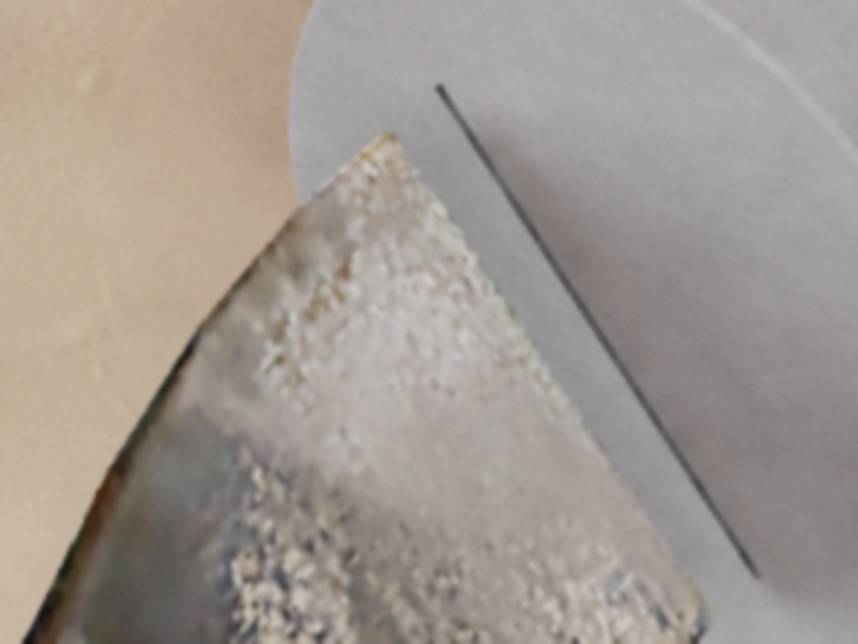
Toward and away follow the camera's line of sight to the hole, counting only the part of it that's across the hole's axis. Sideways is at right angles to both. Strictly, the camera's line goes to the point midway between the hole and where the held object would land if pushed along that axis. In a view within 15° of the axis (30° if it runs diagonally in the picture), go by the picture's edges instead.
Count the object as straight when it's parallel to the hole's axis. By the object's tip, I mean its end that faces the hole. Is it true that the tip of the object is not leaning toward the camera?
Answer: Yes
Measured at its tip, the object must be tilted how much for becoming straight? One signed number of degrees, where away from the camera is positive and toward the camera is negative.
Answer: -15°
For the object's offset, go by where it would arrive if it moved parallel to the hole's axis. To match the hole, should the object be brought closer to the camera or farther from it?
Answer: Closer
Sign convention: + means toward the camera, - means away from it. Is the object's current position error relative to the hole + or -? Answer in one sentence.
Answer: The error is -.
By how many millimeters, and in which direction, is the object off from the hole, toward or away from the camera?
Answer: 2 mm away from the camera
